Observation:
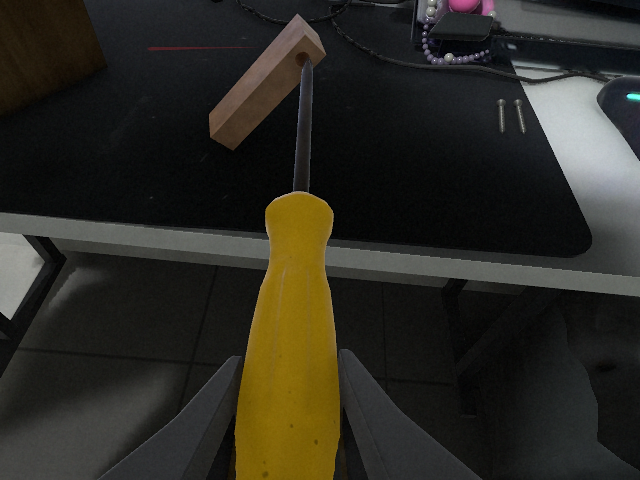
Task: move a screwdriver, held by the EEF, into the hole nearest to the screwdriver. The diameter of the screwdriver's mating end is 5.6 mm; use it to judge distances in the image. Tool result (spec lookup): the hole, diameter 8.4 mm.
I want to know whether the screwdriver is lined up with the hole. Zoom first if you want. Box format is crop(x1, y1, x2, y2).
crop(270, 10, 370, 110)
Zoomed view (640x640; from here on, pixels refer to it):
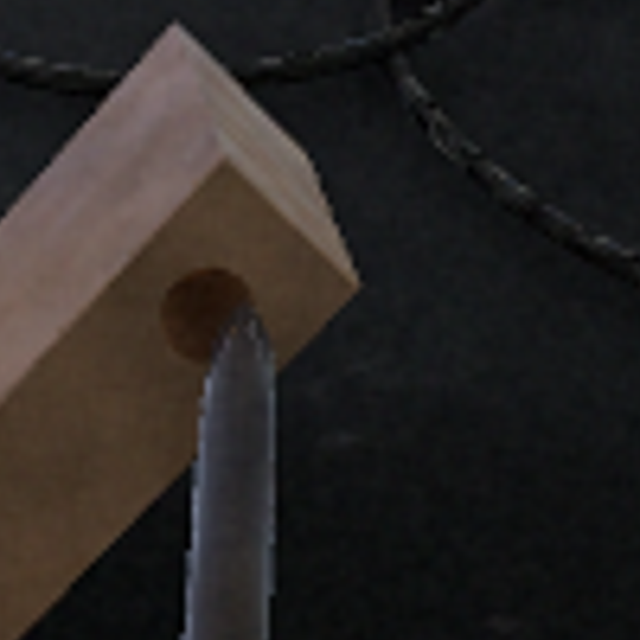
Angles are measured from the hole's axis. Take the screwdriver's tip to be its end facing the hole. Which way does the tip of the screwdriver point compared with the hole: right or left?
Right
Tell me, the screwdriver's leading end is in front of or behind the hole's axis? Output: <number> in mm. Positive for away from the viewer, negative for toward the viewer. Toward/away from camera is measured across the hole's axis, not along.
-0.8
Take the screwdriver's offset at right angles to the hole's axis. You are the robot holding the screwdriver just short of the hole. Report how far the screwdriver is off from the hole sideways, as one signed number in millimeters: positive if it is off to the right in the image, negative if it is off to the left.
+3.1 mm
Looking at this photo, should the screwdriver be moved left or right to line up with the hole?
It should be moved left.
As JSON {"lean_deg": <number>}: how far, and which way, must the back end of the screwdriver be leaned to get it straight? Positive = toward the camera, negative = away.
{"lean_deg": -4}
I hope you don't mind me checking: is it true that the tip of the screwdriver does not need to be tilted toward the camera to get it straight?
No
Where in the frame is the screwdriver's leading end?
(244, 307)
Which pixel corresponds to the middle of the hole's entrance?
(208, 315)
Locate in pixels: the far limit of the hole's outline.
(223, 359)
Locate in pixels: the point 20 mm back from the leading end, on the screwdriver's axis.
(236, 435)
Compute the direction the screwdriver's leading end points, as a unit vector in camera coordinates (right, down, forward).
[0.01, -0.79, 0.61]
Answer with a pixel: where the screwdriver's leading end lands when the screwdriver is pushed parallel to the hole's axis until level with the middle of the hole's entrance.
(239, 293)
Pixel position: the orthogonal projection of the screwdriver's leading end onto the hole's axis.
(213, 329)
